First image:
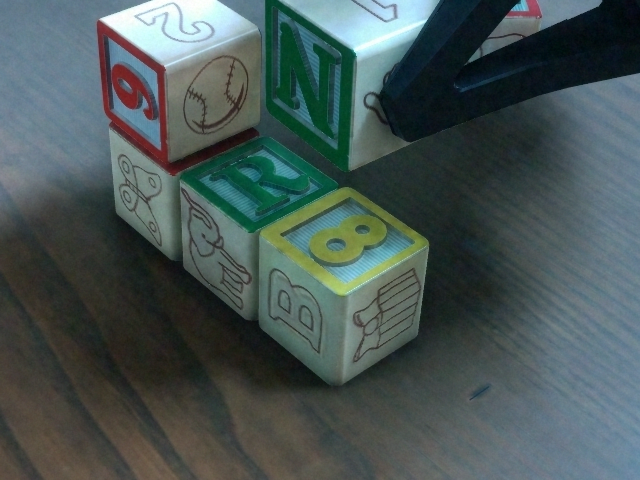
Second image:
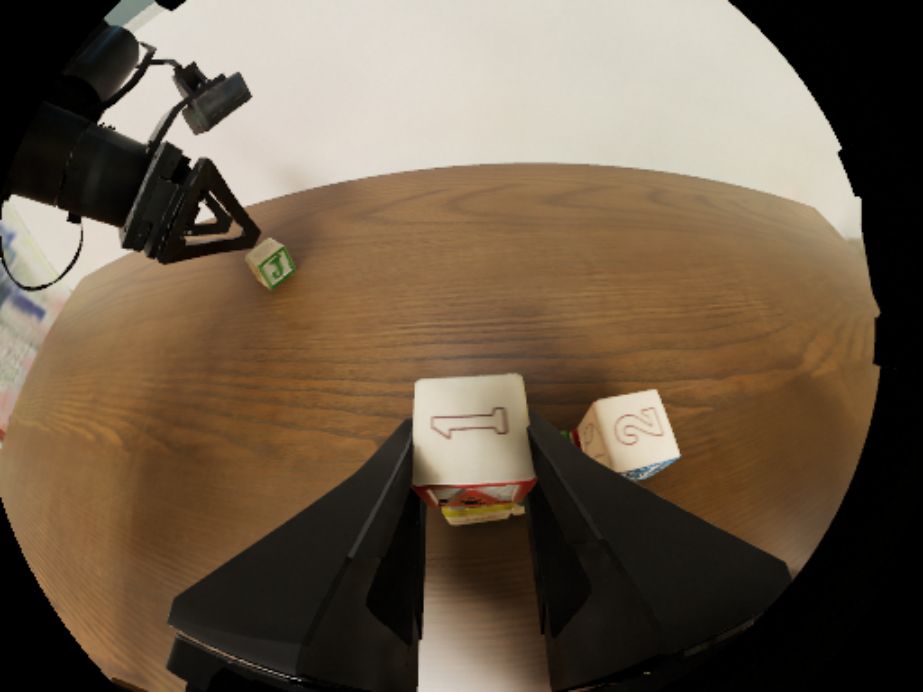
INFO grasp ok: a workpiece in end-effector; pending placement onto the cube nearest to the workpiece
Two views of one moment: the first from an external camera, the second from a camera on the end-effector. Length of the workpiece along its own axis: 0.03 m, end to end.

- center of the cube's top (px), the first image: (344, 237)
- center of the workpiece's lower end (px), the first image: (359, 120)
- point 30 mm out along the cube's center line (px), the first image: (351, 132)
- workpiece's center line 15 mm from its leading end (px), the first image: (362, 61)
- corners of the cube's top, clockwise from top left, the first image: (254, 231), (347, 183), (435, 242), (341, 298)
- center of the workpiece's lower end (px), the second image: (473, 462)
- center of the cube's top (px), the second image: (475, 480)
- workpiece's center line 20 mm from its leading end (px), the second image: (472, 440)
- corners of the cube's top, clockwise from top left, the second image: (436, 450), (505, 442), (517, 509), (442, 519)
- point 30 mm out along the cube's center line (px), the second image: (474, 459)
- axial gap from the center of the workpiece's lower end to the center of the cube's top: 33 mm
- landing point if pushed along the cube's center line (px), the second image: (474, 483)
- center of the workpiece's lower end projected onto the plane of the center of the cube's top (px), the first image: (350, 235)
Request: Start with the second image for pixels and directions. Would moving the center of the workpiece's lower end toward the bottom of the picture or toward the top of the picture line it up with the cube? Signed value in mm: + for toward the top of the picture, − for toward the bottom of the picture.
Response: 2
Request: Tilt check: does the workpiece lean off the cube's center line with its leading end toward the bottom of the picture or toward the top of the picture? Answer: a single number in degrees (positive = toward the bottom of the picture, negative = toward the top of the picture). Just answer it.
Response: 1
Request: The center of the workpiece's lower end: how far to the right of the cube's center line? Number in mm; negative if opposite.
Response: 0
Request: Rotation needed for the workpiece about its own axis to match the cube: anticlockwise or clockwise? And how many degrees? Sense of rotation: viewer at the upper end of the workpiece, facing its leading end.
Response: 4° anticlockwise
